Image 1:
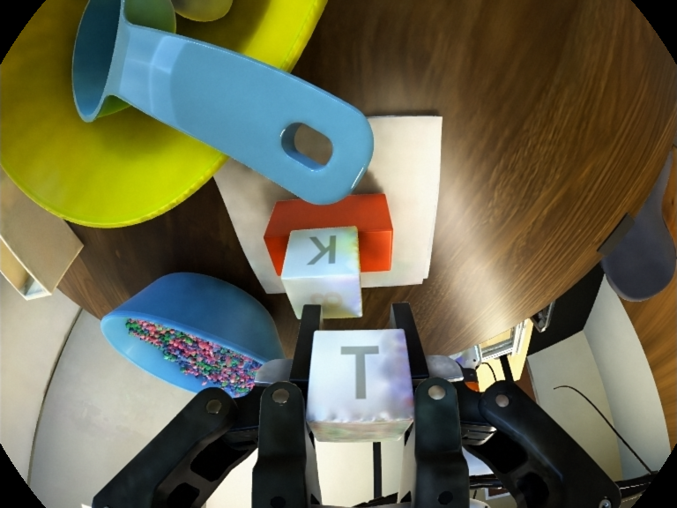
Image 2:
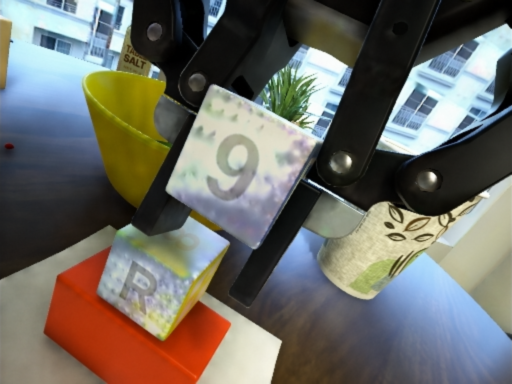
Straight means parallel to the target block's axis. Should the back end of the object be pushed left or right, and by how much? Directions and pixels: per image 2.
Left, 2°
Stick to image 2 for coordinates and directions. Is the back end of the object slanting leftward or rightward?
It slants rightward.
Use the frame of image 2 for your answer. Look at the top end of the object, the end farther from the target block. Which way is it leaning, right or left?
Right
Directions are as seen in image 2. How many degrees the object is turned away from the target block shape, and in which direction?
3° clockwise
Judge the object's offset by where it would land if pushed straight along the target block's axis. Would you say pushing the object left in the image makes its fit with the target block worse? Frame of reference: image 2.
No
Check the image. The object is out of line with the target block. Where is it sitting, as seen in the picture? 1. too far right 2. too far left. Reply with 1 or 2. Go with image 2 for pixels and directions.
1
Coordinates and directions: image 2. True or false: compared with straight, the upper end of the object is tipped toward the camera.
False
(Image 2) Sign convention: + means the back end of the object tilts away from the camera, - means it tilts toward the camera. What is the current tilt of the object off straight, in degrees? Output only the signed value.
+6
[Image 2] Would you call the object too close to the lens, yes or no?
Yes
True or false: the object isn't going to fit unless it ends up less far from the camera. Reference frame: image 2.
False
